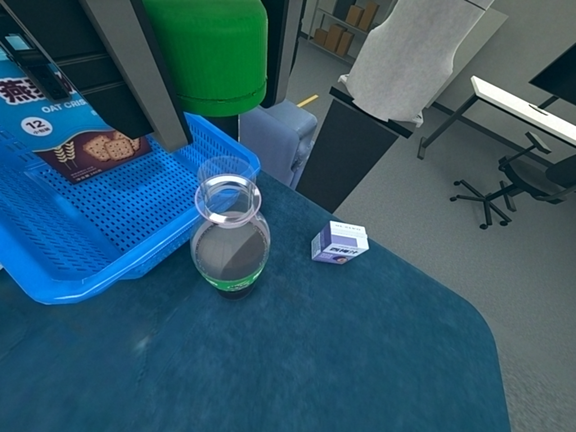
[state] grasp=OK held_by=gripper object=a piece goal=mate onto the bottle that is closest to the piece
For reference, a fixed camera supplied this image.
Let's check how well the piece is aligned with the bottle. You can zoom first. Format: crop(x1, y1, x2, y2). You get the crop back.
crop(0, 0, 340, 340)
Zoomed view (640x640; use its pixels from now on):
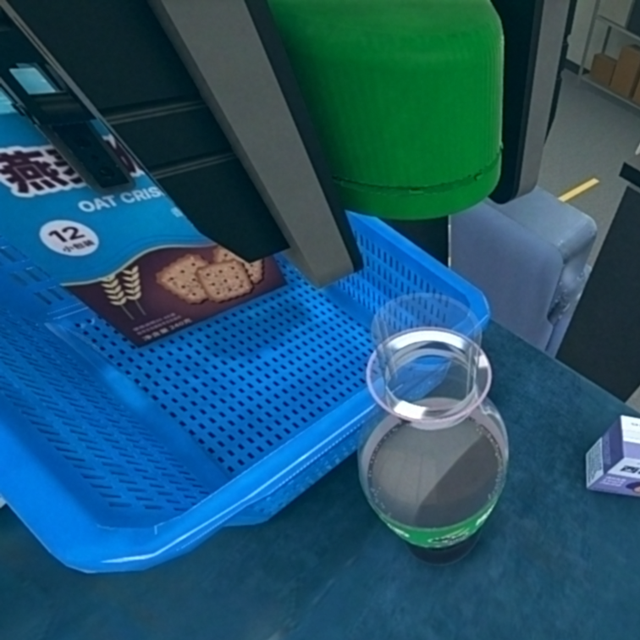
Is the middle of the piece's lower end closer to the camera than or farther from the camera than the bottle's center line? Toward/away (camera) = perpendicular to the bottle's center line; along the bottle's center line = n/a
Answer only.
farther
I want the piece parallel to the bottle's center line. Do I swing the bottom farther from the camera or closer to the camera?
closer
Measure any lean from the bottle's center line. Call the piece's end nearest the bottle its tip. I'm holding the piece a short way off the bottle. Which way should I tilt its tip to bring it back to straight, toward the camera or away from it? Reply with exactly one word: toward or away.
toward
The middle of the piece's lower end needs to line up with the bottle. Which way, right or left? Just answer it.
right
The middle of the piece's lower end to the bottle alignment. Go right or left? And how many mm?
right, 2 mm
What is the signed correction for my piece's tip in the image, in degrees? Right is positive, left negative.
-5°
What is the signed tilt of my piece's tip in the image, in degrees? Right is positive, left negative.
5°
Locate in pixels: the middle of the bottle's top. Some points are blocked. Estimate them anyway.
[429, 328]
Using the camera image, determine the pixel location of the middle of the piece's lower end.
[400, 156]
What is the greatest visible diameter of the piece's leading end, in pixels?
215 px
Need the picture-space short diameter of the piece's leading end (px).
113 px
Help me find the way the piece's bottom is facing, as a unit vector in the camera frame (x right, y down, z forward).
[-0.17, 0.45, 0.88]
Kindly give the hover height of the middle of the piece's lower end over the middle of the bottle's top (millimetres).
34 mm
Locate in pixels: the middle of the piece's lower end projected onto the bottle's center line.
[417, 170]
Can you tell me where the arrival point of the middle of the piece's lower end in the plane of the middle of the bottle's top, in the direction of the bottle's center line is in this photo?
[418, 318]
